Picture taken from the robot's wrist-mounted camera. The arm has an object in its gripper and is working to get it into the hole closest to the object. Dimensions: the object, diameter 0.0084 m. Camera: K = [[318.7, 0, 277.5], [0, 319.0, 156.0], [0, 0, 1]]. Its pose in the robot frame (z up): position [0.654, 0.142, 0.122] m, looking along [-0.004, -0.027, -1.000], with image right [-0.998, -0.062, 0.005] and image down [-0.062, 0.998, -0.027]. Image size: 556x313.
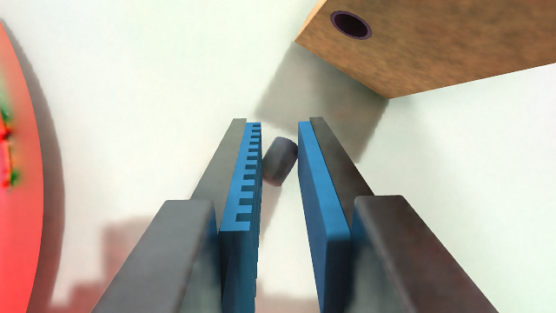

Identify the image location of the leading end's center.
(288, 144)
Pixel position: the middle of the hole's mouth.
(350, 25)
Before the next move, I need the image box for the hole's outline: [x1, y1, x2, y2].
[334, 13, 367, 37]
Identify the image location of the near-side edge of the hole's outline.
(355, 17)
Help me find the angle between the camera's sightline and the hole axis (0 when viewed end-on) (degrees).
63
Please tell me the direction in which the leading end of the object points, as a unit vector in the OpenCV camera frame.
[0.46, -0.80, 0.39]
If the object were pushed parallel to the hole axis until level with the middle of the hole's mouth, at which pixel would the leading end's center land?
(345, 35)
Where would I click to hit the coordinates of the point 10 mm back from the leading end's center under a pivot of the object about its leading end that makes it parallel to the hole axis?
(271, 175)
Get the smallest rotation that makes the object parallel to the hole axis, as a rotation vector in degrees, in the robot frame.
[-19, 9, 2]
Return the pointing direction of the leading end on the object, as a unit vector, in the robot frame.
[-0.41, -0.84, -0.36]
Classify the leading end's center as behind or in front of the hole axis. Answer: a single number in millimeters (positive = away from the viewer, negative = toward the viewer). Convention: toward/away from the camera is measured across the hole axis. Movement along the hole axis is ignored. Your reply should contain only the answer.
6.2
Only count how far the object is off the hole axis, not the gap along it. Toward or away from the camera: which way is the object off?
Away from the camera
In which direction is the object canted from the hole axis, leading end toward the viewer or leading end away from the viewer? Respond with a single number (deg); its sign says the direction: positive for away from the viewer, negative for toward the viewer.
21
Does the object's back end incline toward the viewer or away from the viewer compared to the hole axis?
Toward
